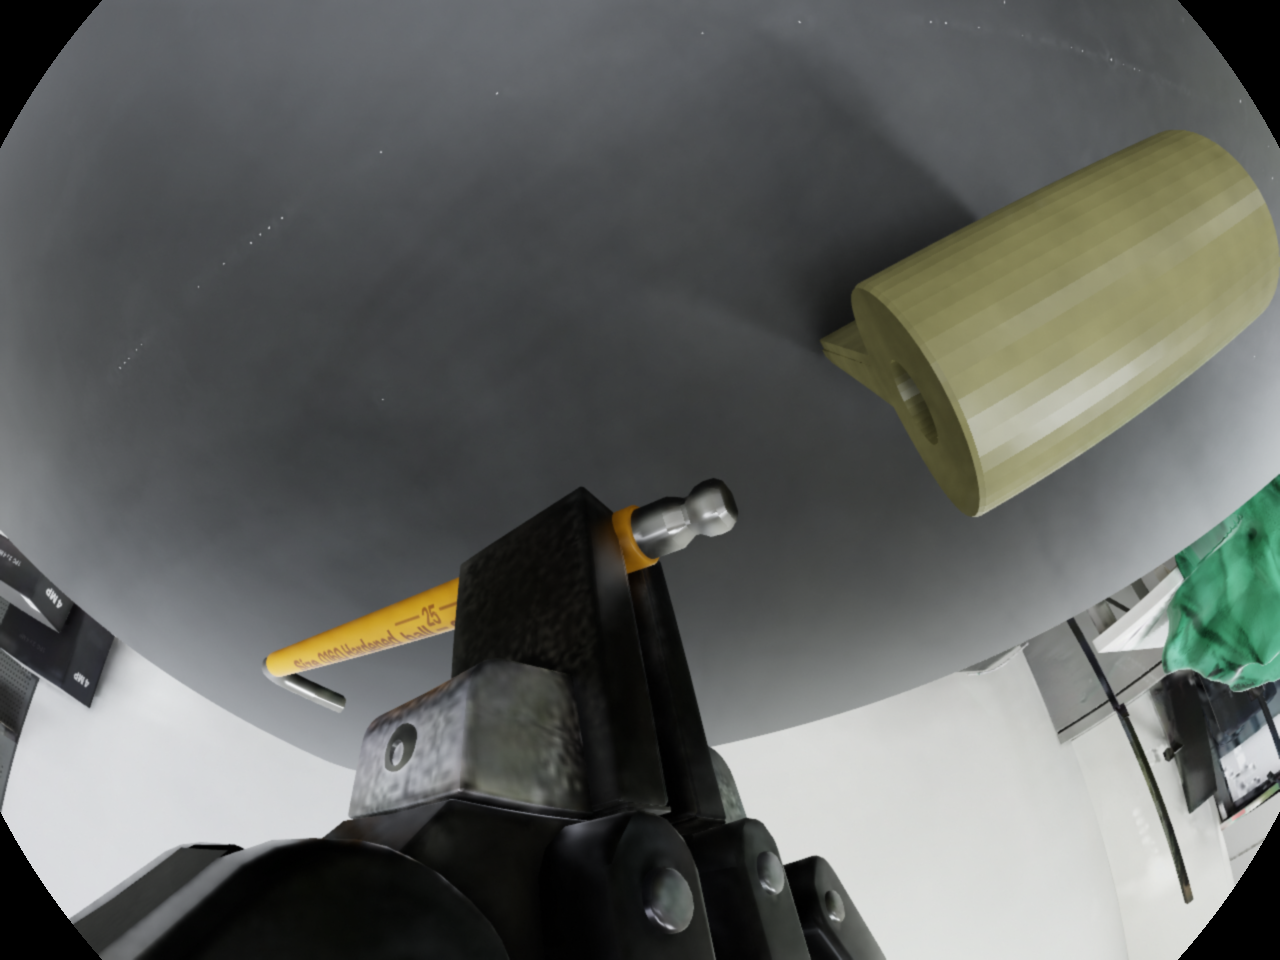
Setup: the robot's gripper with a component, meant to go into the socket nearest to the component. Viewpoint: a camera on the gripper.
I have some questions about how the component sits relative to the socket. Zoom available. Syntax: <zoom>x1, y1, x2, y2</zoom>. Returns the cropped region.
<zoom>470, 210, 1010, 750</zoom>
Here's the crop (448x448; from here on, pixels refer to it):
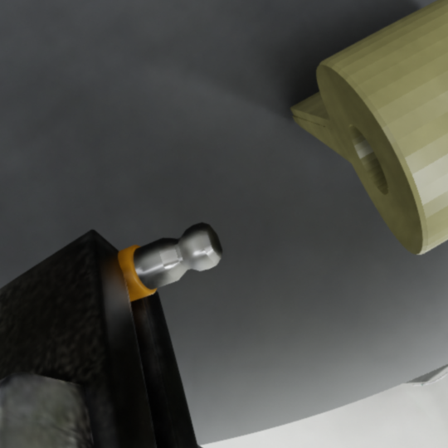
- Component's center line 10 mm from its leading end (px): (153, 265)
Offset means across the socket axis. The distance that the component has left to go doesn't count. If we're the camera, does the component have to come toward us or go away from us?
away from us
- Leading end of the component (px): (215, 240)
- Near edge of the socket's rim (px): (375, 155)
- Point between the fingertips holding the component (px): (74, 288)
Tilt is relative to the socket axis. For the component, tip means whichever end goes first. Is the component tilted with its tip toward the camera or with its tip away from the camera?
It's tilted 4° with its tip toward the camera.
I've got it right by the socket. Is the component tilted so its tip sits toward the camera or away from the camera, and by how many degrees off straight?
Tip toward the camera, 4°
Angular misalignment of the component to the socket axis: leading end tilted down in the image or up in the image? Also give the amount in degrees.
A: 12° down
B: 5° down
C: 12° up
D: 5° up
B
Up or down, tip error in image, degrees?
Down 5°
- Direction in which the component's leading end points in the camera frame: [0.83, -0.37, -0.41]
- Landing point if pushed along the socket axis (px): (372, 157)
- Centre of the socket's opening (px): (368, 159)
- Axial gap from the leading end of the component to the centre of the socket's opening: 0.024 m
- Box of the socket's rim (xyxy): [348, 124, 388, 195]
